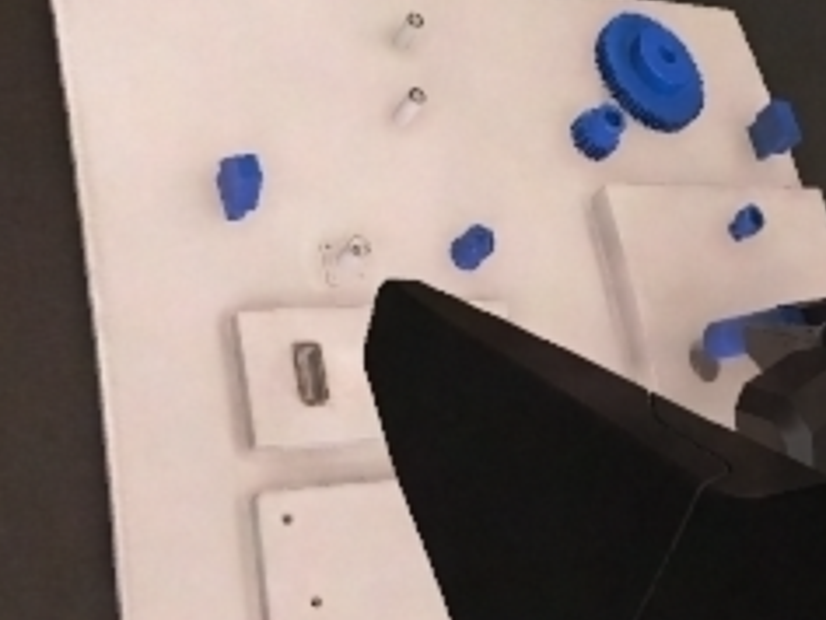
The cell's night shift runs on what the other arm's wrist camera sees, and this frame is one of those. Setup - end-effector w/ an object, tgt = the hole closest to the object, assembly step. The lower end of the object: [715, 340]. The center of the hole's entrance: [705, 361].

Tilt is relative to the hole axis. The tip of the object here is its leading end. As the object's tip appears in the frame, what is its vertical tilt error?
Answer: Tip tilted up
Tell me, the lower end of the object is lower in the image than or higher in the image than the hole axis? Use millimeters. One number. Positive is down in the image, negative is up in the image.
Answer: -5.4
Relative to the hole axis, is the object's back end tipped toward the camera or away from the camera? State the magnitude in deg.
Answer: Can't tell exactly from this view: somewhere between 13° toward and 19° away. A closer look or another angle would help.
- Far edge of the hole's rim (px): [716, 354]
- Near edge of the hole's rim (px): [693, 368]
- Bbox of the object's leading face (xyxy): [702, 321, 728, 360]
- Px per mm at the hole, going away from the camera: 1.6
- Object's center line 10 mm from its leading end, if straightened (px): [730, 332]
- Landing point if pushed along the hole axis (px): [699, 350]
